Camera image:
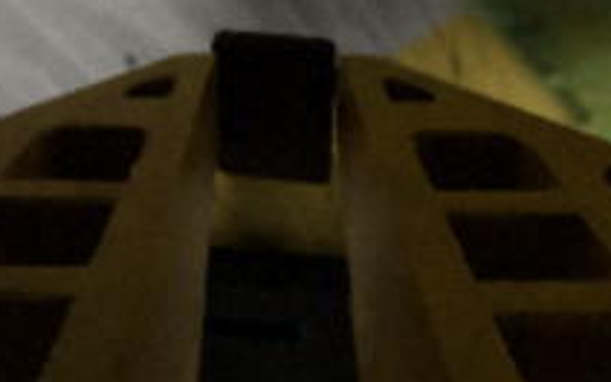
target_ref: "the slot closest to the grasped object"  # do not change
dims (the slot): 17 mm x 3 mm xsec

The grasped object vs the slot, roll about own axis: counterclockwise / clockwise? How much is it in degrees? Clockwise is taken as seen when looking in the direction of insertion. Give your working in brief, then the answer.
Across its leading end, its midline runs from (218, 169) to (330, 181)
Matched to the slot, that would run from (217, 172) to (330, 178)
So it's rolled about 4° clockwise
So: clockwise, 4 deg
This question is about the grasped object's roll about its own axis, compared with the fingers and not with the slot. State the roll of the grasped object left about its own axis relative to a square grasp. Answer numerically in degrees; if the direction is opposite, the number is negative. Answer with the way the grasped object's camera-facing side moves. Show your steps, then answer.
Across its leading end, its midline runs from (218, 169) to (330, 181)
Square in the fingers, that would run from (217, 174) to (330, 175)
So it's rolled about 7° left
So: 7
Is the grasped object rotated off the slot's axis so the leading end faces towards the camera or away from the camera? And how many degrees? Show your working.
If it were straight, the grasped object would be seen about 37° from end-on
It's seen about 42° from end-on
Its back end leans 42 - 37 = 5° away from the camera, so its leading end points towards the camera
So: towards, 5 deg
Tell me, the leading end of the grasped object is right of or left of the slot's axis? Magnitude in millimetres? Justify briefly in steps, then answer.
Leading end at (274, 175), slot at (246, 329)
Gap along the axis ≈ 31.6 mm
Pushed straight in, it lands at (273, 299)
Its miss has a component of 27.7 px right
Scale that way ≈ 6.2 px/mm
Offset = 27.7 / 6.2 = 4.5 mm
So: right, 4.5 mm
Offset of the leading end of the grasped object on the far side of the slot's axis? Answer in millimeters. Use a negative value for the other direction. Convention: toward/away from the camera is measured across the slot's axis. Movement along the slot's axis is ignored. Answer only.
4.4
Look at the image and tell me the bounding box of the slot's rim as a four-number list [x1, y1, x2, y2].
[191, 315, 300, 343]
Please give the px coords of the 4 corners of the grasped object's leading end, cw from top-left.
(219, 163), (331, 175), (330, 187), (217, 174)
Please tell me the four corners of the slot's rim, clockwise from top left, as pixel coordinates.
(194, 315), (300, 323), (299, 343), (191, 335)
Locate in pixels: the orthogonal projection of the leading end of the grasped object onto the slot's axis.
(242, 204)
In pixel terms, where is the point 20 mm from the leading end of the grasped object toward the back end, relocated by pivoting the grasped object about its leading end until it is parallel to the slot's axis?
(274, 73)
